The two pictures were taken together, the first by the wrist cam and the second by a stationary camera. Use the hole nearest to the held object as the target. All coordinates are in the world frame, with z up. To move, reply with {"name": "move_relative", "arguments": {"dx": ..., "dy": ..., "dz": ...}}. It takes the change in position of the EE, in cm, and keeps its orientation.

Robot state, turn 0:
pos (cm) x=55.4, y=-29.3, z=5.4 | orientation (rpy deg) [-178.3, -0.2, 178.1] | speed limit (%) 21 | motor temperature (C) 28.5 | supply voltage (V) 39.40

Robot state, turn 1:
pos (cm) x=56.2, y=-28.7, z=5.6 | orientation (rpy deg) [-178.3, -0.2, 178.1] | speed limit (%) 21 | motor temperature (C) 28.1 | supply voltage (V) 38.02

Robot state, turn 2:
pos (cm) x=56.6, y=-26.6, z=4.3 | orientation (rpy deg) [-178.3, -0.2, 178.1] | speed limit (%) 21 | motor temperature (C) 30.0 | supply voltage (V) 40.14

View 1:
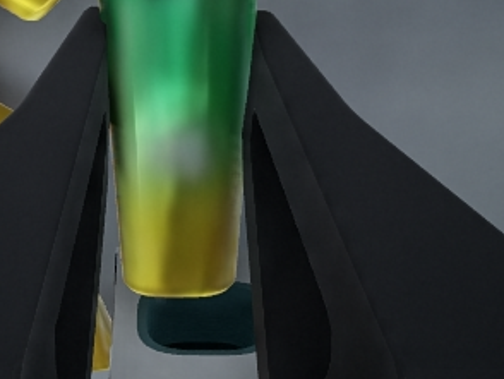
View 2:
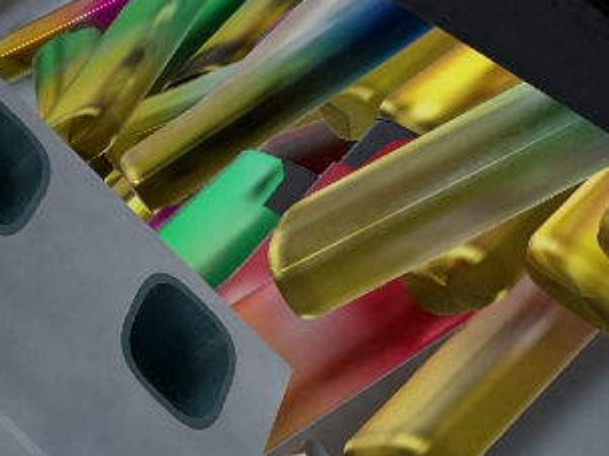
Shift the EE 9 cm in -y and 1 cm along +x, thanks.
{"name": "move_relative", "arguments": {"dx": 1.0, "dy": -9.0, "dz": 0.0}}

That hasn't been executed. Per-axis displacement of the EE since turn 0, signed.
x=1.2, y=2.7, z=-1.1

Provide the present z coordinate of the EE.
4.3
